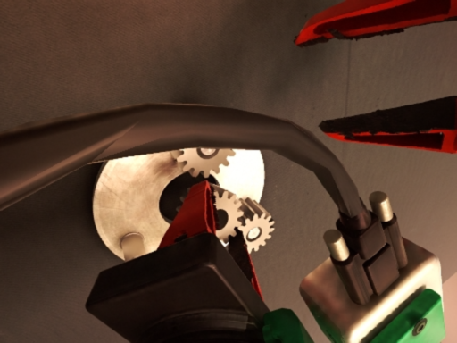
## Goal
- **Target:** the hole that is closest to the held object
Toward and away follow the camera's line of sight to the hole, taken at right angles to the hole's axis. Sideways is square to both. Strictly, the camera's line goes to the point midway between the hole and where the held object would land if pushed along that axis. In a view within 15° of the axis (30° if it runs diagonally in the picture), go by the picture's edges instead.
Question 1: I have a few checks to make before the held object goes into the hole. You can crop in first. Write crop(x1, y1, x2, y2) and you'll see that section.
crop(140, 160, 260, 280)
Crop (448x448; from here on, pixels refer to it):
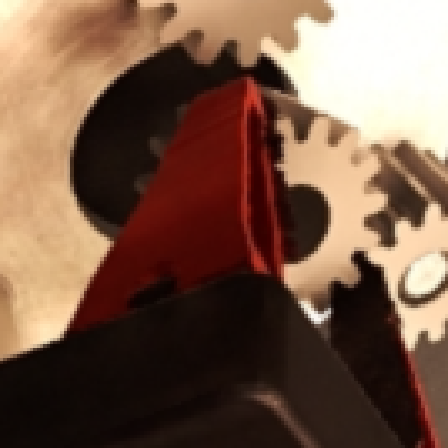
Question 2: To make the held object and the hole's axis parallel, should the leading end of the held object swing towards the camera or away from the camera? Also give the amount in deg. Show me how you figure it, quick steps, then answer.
Leading end at x=231, y=182
10 mm back along its center line: x=254, y=197
If it were straight, that would be at x=250, y=209
The difference has a component of 5.9 px towards the camera
At about 3.75 px/mm, that's 5.9 / 3.75 = 1.6 mm
Its tail end leans asin(1.6 / 10) = 9° that way, so its leading end points away from the camera
=> towards, 9 degrees
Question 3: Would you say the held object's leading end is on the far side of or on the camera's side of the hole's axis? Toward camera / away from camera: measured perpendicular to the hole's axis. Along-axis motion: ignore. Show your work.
Leading end at x=231, y=182, hole at x=192, y=150
Gap along the axis ≈ 9.5 mm
Pushed straight in, it lands at x=214, y=158
Its miss has a component of 18.6 px away from the camera
Scale that way ≈ 3.7 px/mm
Offset = 18.6 / 3.7 = 5.0 mm
=> far side
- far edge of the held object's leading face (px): x=280, y=249
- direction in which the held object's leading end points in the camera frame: [-0.54, -0.19, 0.82]
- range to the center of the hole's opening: 20.4 cm
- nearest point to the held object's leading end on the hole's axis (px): x=208, y=174
